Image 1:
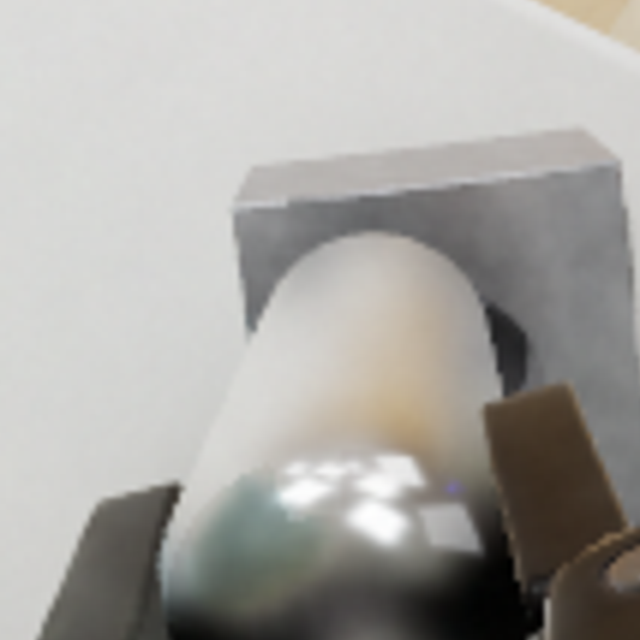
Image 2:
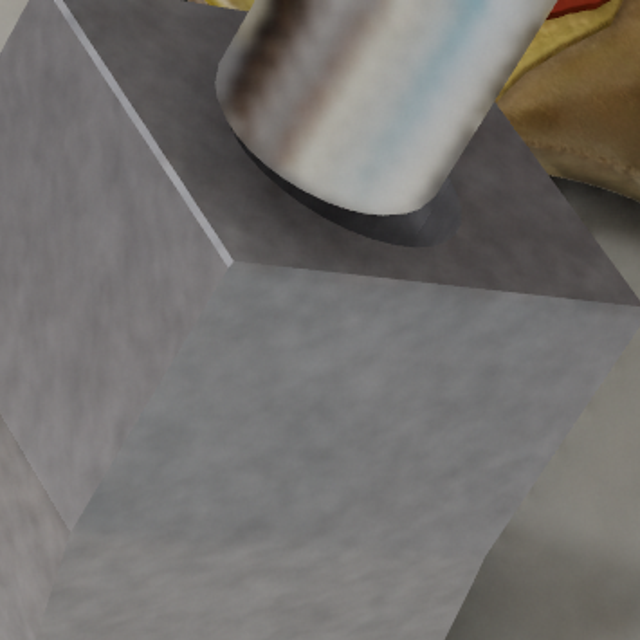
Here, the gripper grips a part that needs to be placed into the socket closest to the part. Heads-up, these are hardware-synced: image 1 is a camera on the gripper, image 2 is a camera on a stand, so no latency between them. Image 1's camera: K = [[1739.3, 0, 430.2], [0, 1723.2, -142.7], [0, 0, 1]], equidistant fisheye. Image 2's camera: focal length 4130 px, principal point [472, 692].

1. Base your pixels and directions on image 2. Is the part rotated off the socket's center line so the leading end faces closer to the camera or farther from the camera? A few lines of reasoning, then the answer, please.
If it were straight, the part would be seen about 64° from end-on
It's seen about 62° from end-on
Its rear end leans 64 - 62 = 2° closer to the camera, so its leading end points farther from the camera
Final answer: farther
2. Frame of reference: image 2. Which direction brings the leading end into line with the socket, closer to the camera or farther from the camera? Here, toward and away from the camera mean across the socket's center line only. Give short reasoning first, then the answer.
Image 2: leading end at [321, 139], socket at [344, 159]
Image 1: leading end at [375, 340], socket at [428, 400]
Let g be the gap along the axis, d the offset away from image 2's camera, and s the offset to the right in image 2
s ≈ -3.1 mm
In image 2 it looks 0.5 mm out along the axis: 0.9 g + 0.44 d = 0.5
In image 1 it looks -5.1 mm across the axis (right is positive): 0.7 d - 0.71 s = -5.1
Solving: g = 5.7 mm, d = -10.4 mm
Final answer: farther
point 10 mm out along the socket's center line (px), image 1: [431, 423]
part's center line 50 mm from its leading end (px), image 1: [362, 457]
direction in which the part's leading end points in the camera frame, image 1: [-0.01, 0.07, 1.00]
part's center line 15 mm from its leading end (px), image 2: [389, 26]
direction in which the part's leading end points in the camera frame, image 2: [-0.48, 0.69, 0.55]
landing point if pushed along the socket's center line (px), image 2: [296, 181]
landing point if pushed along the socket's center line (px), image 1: [375, 329]
